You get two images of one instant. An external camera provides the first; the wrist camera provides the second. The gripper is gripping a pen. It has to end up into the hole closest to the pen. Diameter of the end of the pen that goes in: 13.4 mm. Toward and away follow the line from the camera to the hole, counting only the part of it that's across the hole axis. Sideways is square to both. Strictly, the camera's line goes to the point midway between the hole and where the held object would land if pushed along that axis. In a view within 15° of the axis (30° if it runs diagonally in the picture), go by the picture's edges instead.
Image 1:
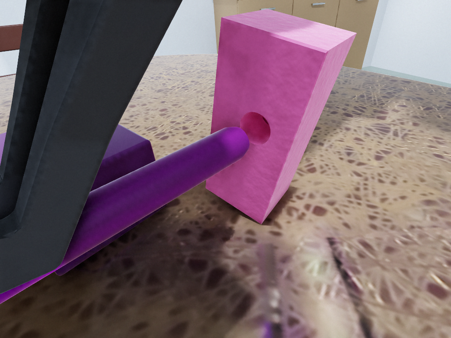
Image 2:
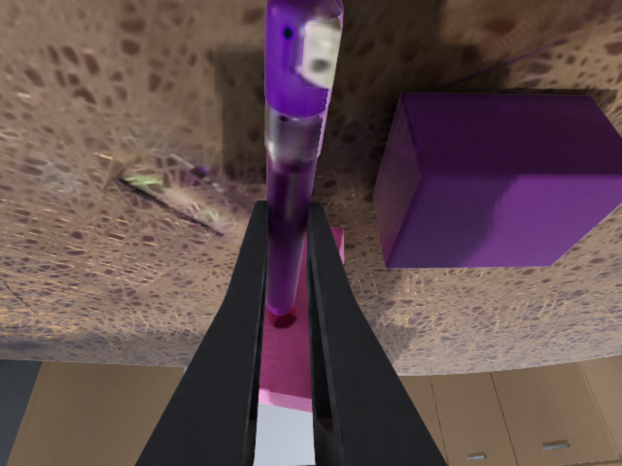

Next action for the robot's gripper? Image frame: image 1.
Tilt the pen's tail end 8° down in the image and 7° closer to the camera, pivoting on its leading end. Then push it straight in.
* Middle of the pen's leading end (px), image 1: [238, 140]
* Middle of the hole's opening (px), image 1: [254, 128]
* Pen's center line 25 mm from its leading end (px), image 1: [187, 167]
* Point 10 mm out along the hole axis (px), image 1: [241, 139]
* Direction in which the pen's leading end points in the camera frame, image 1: [0.72, -0.43, 0.54]
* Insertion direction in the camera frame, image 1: [0.59, -0.50, 0.63]
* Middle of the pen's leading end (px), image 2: [279, 304]
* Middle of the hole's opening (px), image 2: [282, 313]
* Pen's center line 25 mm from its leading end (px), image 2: [281, 279]
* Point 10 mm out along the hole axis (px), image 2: [279, 305]
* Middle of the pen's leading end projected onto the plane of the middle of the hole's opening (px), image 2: [283, 314]
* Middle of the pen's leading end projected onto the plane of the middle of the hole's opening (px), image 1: [253, 128]
